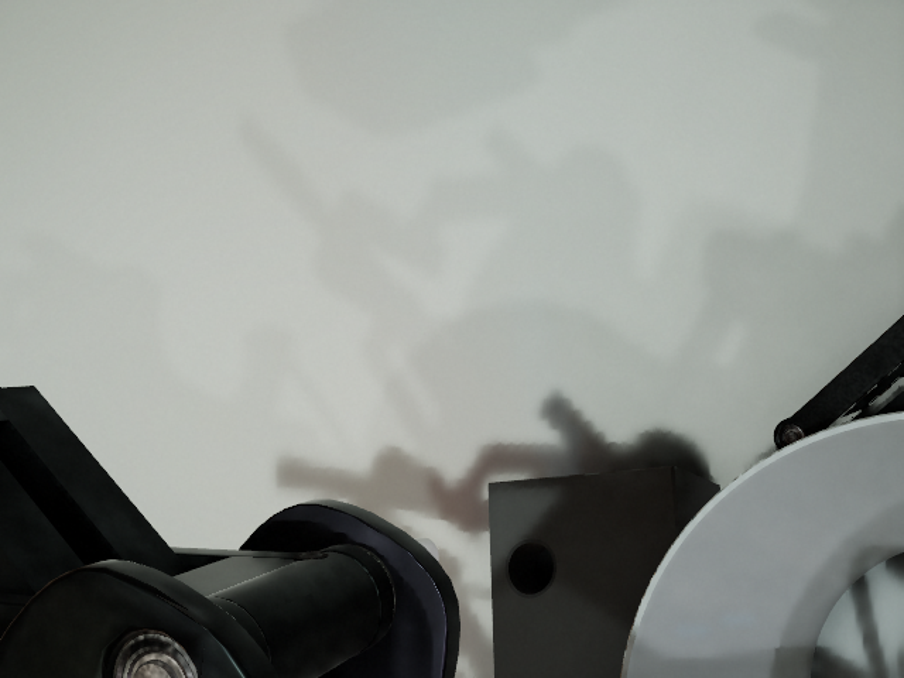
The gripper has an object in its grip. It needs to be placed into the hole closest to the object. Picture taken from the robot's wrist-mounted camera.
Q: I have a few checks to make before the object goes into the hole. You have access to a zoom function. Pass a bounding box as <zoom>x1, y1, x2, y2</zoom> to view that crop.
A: <zoom>390, 450, 600, 660</zoom>
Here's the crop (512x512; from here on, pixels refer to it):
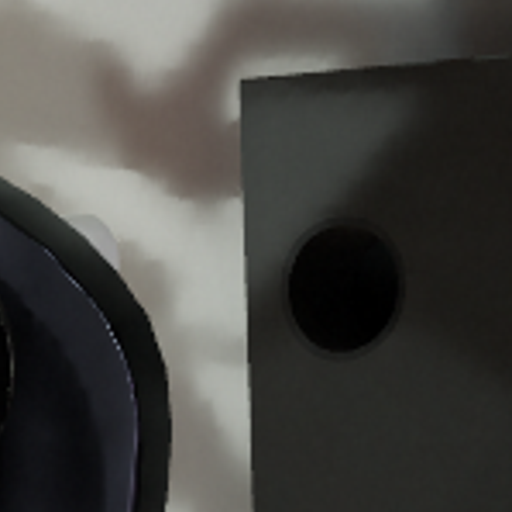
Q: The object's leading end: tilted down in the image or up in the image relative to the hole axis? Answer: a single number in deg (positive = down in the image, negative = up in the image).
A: -8
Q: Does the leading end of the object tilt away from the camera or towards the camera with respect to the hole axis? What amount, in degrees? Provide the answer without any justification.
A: 7 deg towards
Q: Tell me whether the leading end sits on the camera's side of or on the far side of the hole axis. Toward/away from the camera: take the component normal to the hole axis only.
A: Far side
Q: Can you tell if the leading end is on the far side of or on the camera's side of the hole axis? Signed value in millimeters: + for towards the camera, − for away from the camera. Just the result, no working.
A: -9.6
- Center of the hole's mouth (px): [343, 288]
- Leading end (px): [81, 263]
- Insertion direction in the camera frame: [0.47, 0.23, 0.85]
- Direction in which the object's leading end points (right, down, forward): [0.59, 0.09, 0.80]
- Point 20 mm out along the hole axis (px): [242, 279]
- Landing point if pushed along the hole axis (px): [244, 278]
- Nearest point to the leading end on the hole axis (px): [190, 275]
